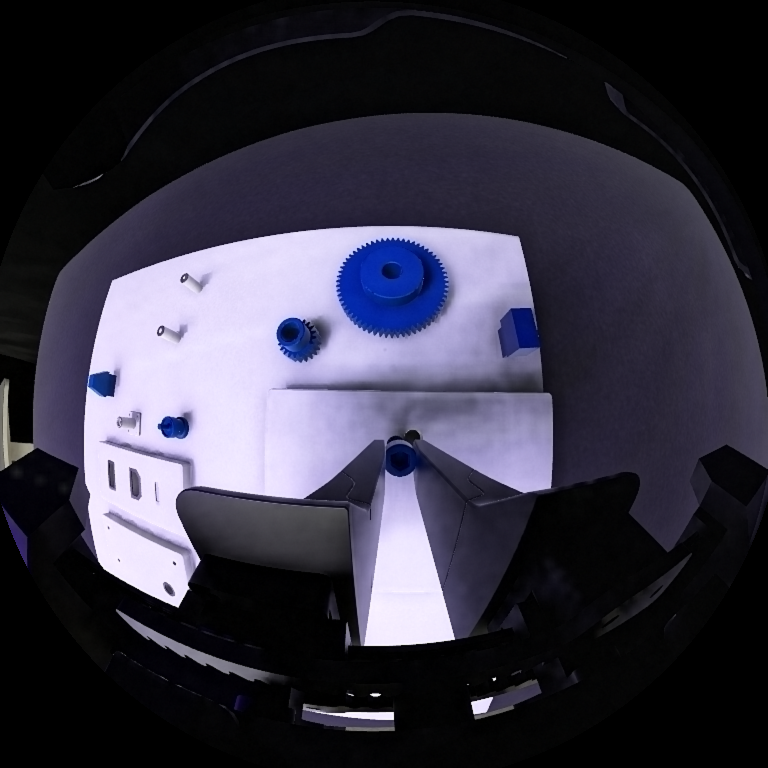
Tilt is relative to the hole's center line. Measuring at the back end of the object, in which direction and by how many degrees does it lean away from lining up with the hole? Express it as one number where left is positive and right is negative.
-3°
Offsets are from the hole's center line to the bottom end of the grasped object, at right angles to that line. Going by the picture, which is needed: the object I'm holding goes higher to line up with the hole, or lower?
higher
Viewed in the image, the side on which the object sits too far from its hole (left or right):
Left
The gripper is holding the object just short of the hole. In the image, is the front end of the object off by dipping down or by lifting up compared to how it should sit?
up
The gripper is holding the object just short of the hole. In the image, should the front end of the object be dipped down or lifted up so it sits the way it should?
down
